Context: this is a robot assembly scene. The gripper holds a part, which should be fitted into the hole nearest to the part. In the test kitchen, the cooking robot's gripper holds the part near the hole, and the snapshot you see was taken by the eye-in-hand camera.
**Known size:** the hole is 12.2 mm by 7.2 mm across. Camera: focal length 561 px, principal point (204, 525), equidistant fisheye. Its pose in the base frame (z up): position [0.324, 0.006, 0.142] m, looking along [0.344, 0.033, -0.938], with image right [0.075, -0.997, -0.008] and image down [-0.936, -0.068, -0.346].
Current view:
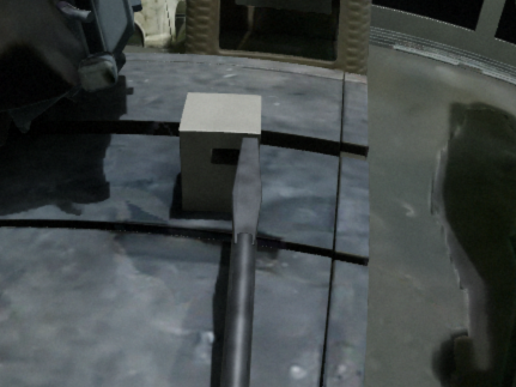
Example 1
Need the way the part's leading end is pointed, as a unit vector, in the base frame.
[0.99, 0.00, 0.12]
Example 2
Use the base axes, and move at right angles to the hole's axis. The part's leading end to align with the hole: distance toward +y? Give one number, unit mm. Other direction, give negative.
7.7
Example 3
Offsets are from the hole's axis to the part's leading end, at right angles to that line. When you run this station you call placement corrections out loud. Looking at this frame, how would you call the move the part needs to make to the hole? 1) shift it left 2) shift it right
1
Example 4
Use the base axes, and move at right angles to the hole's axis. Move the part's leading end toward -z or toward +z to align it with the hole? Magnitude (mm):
-z, 15.5 mm
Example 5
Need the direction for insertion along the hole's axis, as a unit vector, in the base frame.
[1.00, 0.00, 0.00]
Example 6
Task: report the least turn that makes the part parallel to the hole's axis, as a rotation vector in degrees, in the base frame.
[0, 7, 0]
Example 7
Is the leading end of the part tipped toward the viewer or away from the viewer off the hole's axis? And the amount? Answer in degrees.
toward, 7°
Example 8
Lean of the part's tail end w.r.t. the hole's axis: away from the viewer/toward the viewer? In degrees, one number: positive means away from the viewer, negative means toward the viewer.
7
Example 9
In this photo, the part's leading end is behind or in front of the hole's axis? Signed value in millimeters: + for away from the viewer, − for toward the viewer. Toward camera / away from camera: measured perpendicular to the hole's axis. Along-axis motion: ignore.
-15.7
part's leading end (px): (250, 138)
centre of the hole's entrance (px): (227, 156)
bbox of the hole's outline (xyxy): [210, 148, 244, 165]
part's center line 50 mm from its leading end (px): (244, 244)
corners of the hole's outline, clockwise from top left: (210, 148), (244, 149), (244, 165), (210, 163)
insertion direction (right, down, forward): [0.08, -0.94, 0.34]
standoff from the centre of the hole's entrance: 11.8 mm
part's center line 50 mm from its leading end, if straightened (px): (246, 229)
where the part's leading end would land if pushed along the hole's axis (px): (250, 122)
